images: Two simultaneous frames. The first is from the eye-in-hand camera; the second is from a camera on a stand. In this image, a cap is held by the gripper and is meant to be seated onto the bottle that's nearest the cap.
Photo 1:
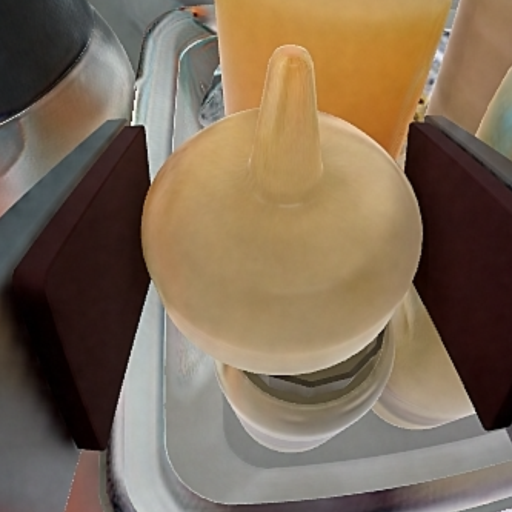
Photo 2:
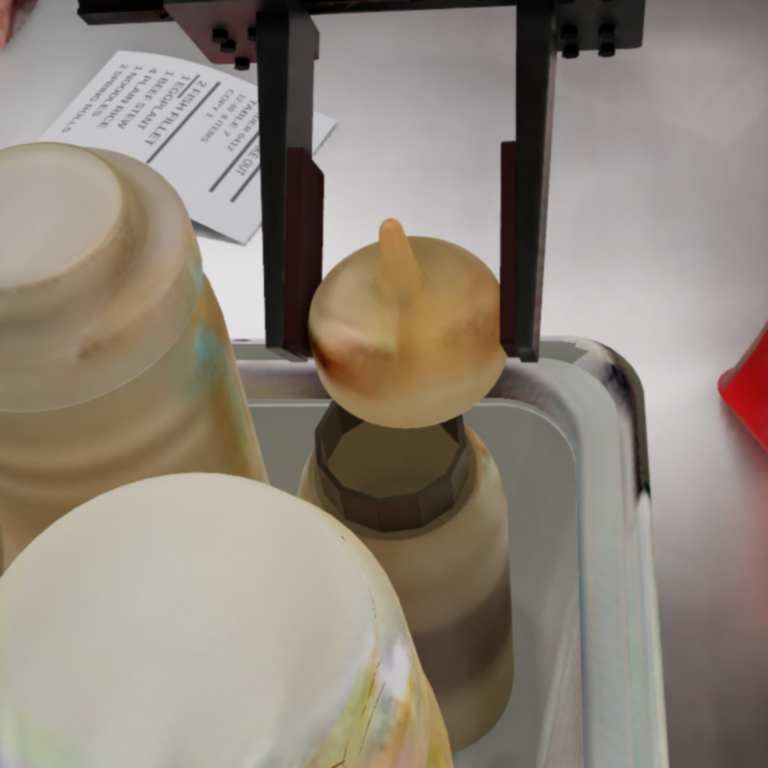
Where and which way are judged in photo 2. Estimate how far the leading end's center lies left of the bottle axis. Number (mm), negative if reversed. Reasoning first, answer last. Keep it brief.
Leading end at [412, 349], bottle at [389, 437]
Gap along the axis ≈ 32.2 mm
Pushed straight on, it lands at [422, 433]
Its miss has a component of 32.6 px right
Scale that way ≈ 4.22 px/mm
Offset = 32.6 / 4.22 = 7.7 mm
So: -7.7
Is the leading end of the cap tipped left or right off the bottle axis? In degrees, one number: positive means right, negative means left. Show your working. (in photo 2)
Leading end at [412, 349]
30 mm back along its center line: [396, 260]
If it were straight, that would be at [400, 256]
The difference has a component of 4.9 px left
At about 4.99 px/mm, that's 4.9 / 4.99 = 1.0 mm
Its top leans asin(1.0 / 30) = 2° that way, so its leading end points right
So: 2
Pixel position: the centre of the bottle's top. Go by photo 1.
[311, 310]
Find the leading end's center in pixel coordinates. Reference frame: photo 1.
[280, 254]
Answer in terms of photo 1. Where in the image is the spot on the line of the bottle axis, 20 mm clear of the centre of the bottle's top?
[318, 274]
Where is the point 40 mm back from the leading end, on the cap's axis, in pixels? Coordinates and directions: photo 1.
[291, 60]
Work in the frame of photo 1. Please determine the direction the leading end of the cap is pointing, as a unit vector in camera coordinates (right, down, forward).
[0.01, 0.60, 0.80]
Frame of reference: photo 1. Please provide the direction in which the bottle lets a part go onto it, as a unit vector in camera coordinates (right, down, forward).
[0.03, 0.57, 0.82]
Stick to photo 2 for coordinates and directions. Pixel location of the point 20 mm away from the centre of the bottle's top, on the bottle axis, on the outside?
[382, 387]
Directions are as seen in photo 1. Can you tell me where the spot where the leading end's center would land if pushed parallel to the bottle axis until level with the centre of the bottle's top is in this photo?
[279, 317]
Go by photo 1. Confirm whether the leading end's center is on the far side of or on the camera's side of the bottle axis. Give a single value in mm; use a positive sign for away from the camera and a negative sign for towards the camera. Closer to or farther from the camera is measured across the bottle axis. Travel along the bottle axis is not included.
-2.7
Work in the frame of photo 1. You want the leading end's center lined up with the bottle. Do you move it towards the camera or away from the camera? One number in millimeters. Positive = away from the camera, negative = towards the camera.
2.7
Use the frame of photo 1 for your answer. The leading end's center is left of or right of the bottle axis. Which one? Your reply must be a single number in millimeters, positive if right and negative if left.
-7.2
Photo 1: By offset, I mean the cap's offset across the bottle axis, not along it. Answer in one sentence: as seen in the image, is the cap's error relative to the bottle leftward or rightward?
Its error is leftward.
